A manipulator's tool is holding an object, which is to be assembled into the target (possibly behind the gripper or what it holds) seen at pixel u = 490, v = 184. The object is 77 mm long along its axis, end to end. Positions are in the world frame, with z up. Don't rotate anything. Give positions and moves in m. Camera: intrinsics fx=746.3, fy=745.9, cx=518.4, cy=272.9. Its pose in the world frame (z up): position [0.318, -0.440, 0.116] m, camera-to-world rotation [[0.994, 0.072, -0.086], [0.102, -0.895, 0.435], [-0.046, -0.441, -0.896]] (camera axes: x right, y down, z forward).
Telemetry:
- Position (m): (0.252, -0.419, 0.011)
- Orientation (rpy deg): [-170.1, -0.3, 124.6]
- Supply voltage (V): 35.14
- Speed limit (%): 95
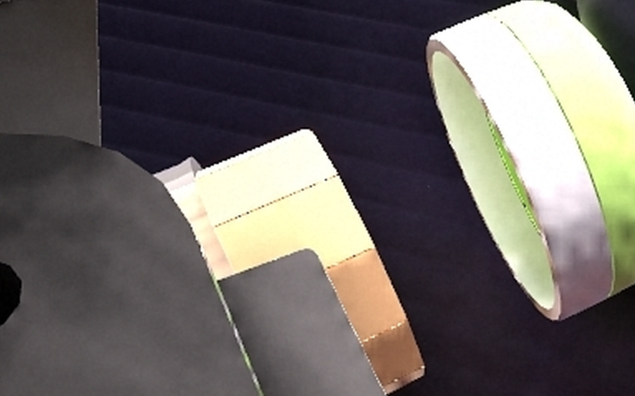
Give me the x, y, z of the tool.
(0.252, -0.419, 0.011)
